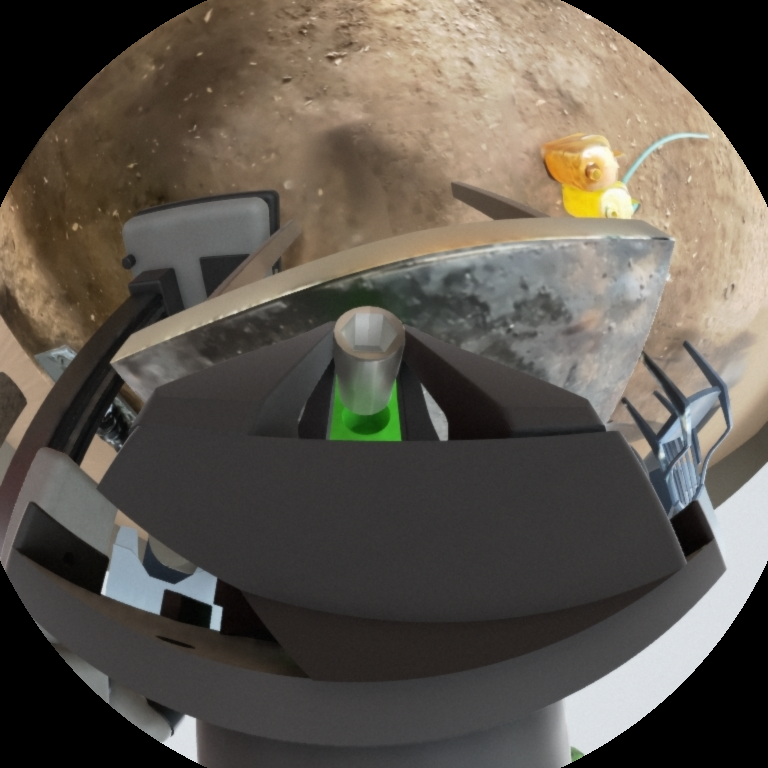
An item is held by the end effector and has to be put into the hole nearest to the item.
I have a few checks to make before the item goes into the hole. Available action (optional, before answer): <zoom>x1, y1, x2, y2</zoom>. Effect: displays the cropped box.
<zoom>210, 240, 480, 510</zoom>
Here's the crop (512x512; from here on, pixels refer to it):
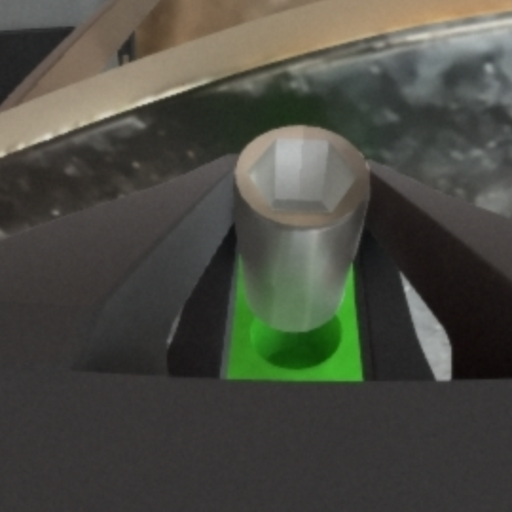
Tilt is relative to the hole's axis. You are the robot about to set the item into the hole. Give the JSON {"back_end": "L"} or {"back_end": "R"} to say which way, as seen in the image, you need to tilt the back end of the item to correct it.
{"back_end": "L"}
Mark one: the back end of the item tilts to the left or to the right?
right
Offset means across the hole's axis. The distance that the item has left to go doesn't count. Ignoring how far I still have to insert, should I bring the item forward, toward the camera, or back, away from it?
I should bring it back.
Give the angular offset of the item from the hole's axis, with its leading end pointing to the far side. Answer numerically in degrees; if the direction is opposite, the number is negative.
13.7
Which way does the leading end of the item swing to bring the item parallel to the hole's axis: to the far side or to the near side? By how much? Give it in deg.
Near side, 13.7°
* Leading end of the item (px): x=293, y=288
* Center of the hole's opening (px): x=296, y=331
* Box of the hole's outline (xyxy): [249, 296, 342, 369]
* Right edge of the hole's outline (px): x=342, y=330
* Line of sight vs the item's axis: 29.4°
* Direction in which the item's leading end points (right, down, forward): [-0.09, 0.51, 0.85]
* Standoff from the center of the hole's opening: 25.3 mm
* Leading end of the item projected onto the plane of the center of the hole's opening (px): x=295, y=356
